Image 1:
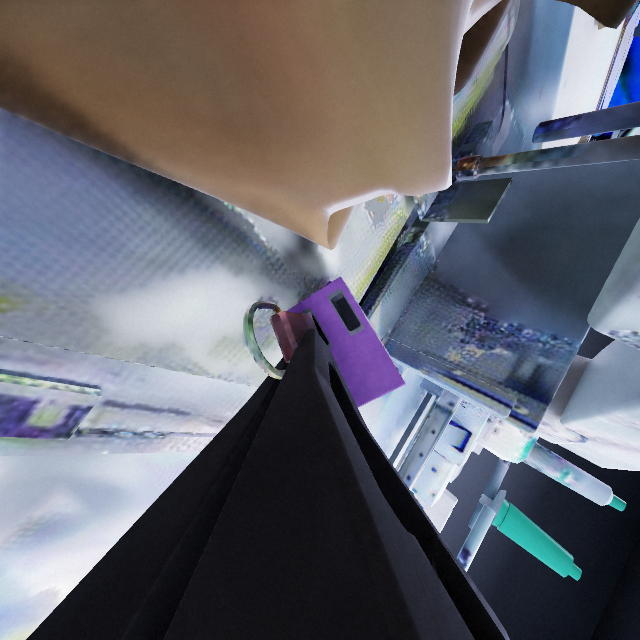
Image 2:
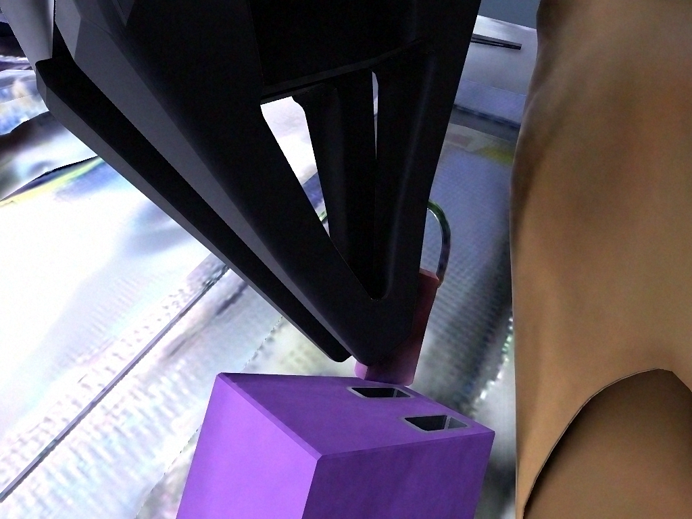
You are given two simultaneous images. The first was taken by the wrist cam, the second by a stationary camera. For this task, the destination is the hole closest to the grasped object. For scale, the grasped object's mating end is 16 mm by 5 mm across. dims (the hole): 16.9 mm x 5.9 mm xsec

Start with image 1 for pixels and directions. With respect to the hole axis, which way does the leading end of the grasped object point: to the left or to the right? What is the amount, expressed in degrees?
4 deg right

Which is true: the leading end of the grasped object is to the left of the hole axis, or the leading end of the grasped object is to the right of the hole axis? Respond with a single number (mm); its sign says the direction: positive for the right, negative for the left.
-0.1

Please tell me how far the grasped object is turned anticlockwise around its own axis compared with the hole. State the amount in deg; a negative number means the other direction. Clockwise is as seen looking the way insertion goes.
-8

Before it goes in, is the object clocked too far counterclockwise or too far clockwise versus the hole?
clockwise
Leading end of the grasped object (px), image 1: (312, 332)
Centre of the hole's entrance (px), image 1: (314, 330)
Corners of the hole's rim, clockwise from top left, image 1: (300, 317), (310, 311), (329, 343), (318, 350)
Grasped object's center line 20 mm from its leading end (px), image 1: (294, 335)
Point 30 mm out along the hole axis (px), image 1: (290, 336)
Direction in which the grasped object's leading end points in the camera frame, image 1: [0.29, 0.00, 0.96]
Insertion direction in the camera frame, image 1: [0.23, -0.01, 0.97]
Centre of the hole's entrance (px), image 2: (382, 392)
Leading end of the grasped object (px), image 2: (383, 381)
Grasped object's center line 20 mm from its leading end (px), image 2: (403, 300)
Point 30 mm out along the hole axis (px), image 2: (414, 272)
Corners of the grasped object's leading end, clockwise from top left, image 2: (351, 374), (399, 381), (413, 387), (364, 380)
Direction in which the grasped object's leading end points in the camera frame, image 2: [-0.26, 0.96, -0.10]
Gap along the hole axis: 2.7 mm
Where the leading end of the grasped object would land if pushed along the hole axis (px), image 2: (380, 391)
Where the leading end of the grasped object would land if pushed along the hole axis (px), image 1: (314, 331)

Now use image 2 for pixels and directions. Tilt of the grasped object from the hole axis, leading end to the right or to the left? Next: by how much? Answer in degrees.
1 deg right

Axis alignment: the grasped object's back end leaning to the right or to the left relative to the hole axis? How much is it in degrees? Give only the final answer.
1 deg left

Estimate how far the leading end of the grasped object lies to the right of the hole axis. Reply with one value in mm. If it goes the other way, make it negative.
-0.5
